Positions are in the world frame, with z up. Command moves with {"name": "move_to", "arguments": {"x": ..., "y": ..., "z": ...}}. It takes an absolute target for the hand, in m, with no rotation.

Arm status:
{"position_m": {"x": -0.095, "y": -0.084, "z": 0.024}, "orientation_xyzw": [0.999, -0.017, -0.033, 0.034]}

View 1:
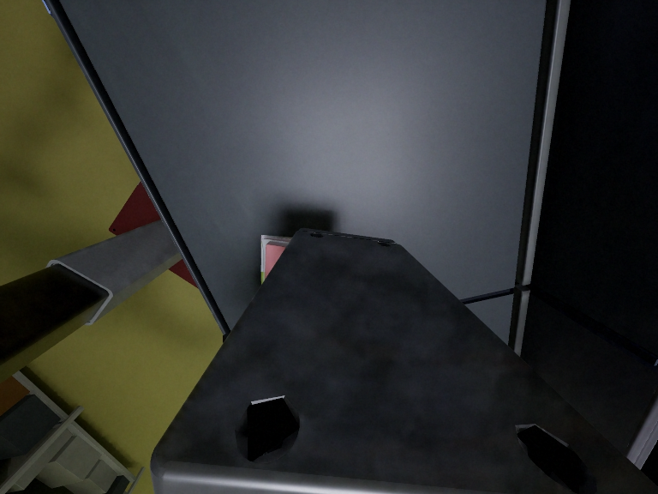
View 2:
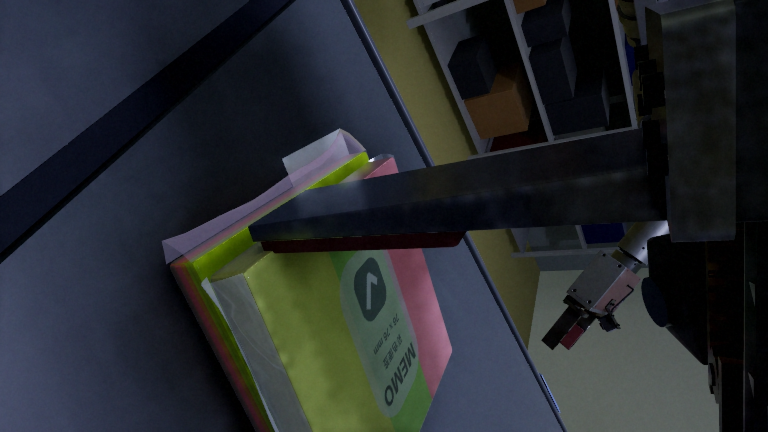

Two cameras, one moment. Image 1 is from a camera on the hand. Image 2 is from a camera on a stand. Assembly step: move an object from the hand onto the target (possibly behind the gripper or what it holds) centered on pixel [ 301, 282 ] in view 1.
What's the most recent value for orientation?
[0.999, -0.017, -0.033, 0.034]

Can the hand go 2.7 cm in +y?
{"name": "move_to", "arguments": {"x": -0.095, "y": -0.057, "z": 0.024}}

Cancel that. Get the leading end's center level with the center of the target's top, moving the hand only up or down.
{"name": "move_to", "arguments": {"x": -0.095, "y": -0.084, "z": 0.017}}
